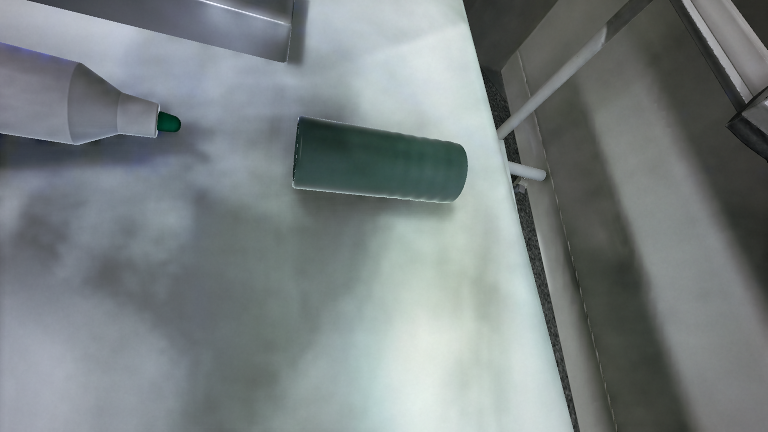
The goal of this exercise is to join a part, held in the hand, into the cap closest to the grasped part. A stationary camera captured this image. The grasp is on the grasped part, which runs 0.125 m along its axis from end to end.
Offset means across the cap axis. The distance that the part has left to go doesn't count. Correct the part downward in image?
Yes

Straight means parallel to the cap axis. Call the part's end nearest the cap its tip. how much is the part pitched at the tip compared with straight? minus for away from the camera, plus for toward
-14.0°

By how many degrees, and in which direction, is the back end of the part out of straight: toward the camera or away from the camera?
14.0°, toward the camera

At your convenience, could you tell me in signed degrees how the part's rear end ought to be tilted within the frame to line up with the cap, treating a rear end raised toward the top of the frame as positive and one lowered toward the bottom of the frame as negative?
-3.7°
